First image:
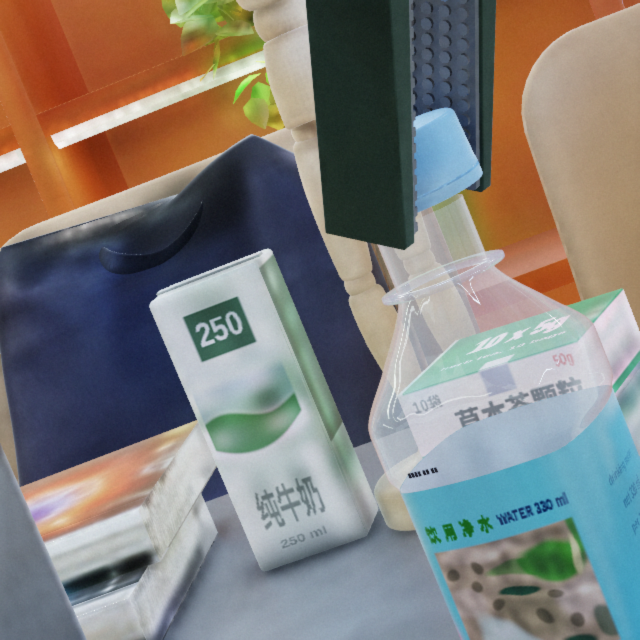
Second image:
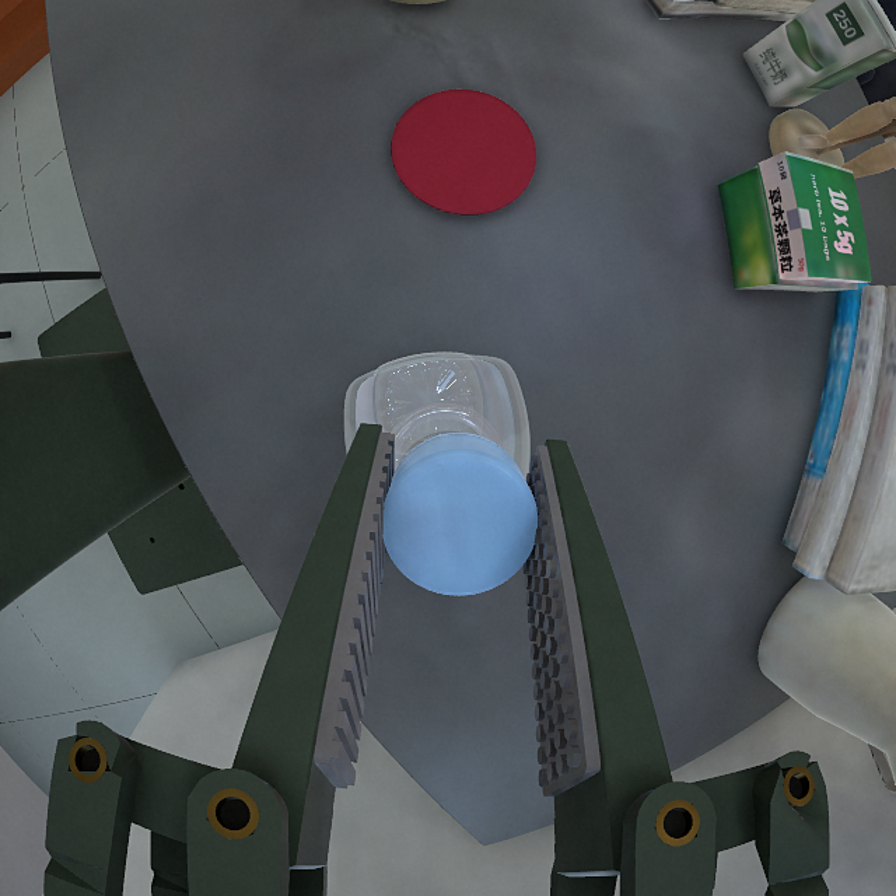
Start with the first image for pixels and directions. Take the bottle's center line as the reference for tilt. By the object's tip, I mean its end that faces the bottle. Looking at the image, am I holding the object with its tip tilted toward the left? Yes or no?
No
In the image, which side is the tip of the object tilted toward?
Right
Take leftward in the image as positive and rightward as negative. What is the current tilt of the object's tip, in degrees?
-3°
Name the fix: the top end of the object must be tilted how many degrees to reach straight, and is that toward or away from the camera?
3 degrees away from the camera
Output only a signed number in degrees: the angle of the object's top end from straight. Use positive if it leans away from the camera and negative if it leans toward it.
-3
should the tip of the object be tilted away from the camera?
no
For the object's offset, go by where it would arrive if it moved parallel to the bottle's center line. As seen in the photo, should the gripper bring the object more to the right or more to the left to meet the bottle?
It should bring it more to the left.
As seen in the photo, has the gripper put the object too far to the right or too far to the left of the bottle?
It has put it too far to the right.
